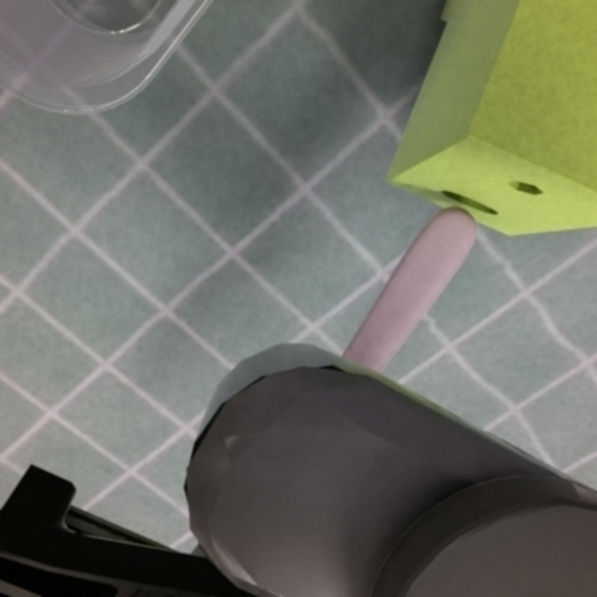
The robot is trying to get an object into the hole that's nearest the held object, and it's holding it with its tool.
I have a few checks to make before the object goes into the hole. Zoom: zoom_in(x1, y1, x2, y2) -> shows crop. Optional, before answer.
zoom_in(330, 140, 590, 400)
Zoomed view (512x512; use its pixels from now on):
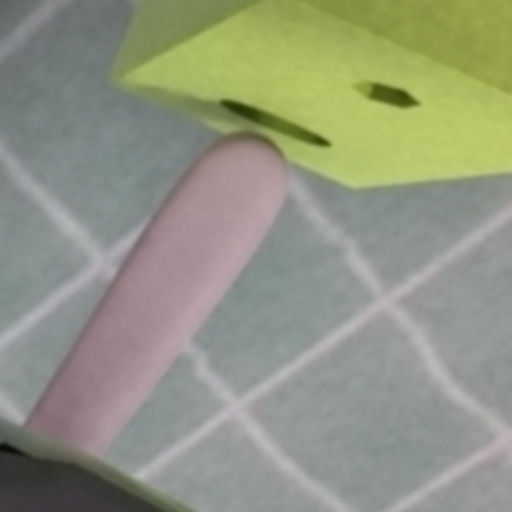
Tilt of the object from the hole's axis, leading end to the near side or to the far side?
Near side
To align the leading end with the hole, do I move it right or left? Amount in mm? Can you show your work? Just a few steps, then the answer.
Leading end at (268, 137), hole at (275, 123)
Gap along the axis ≈ 2.4 mm
Pushed straight in, it lands at (274, 122)
Its miss has a component of 0.4 px left
Scale that way ≈ 6.85 px/mm
Offset = 0.4 / 6.85 = 0.1 mm
Final answer: 0.1 mm right
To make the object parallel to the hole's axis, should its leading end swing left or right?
Left
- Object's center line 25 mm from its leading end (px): (172, 273)
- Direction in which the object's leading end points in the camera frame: [0.51, -0.80, -0.31]
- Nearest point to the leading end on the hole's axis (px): (269, 138)
